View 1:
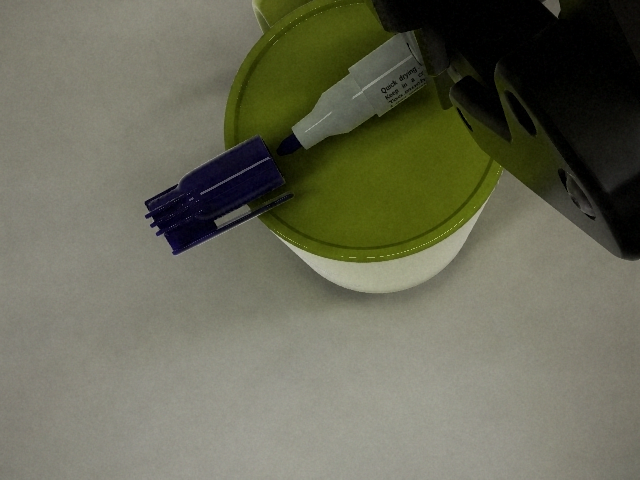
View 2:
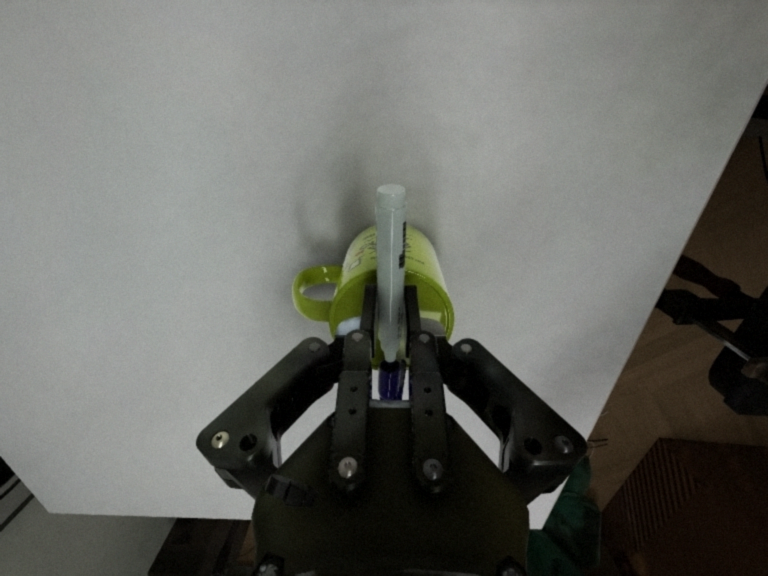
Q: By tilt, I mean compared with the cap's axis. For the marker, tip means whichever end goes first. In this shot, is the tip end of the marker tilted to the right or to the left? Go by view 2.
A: It's tilted to the right.
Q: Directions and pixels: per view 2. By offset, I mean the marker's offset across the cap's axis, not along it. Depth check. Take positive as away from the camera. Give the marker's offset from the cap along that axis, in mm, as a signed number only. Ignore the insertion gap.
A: -1.5
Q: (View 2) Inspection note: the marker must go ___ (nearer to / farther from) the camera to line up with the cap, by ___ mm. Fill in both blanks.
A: Farther from, 1.5 mm
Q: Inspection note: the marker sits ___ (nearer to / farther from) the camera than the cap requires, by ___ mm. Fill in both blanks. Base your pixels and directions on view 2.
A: Nearer to, 1.5 mm
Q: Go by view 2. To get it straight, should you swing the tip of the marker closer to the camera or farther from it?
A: closer
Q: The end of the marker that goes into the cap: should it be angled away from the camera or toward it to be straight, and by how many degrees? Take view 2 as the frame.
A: Toward the camera, 10.3°
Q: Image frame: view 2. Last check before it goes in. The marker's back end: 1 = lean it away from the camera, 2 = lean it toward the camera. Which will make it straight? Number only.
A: 1
